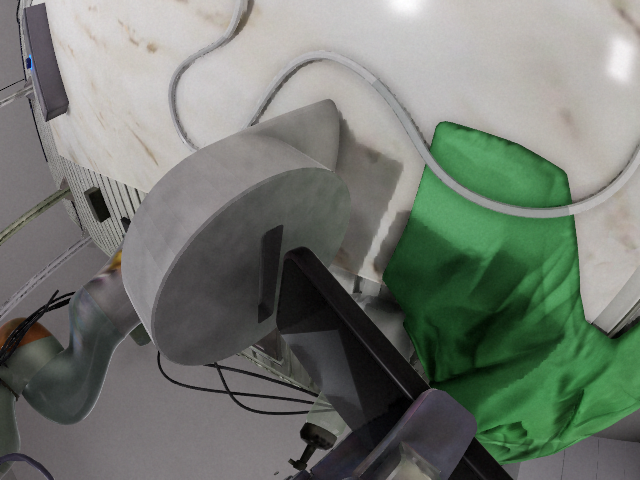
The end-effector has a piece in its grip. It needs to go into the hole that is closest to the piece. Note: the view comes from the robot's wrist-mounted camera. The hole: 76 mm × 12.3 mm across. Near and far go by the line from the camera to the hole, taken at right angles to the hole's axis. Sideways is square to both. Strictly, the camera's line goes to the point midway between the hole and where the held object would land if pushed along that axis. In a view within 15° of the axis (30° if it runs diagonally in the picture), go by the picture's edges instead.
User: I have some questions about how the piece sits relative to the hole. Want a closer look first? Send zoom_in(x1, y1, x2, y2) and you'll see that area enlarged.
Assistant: zoom_in(210, 120, 570, 480)
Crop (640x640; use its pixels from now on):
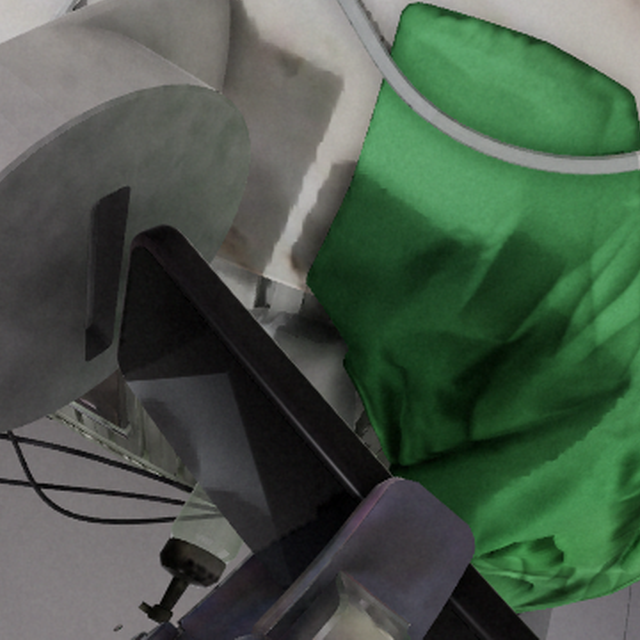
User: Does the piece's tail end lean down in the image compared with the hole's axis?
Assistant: yes
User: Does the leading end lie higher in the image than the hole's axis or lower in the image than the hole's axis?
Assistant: higher
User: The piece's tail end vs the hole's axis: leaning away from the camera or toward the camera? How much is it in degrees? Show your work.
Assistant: If it were straight, the piece would be seen about 68° from end-on
It's seen about 64° from end-on
Its tail end leans 68 - 64 = 4° toward the camera, so its leading end points away from the camera
Answer: toward, 4°
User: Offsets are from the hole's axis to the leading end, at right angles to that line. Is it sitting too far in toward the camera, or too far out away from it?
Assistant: Too far out away from it
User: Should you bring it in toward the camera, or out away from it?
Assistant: In toward the camera
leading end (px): x=132, y=300
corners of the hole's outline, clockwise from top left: x=90, y=203, x=131, y=182, x=112, y=345, x=85, y=364
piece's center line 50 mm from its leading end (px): x=239, y=442
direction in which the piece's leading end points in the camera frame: [-0.58, -0.65, 0.49]
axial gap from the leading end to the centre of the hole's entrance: 7.6 mm
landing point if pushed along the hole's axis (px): x=115, y=283
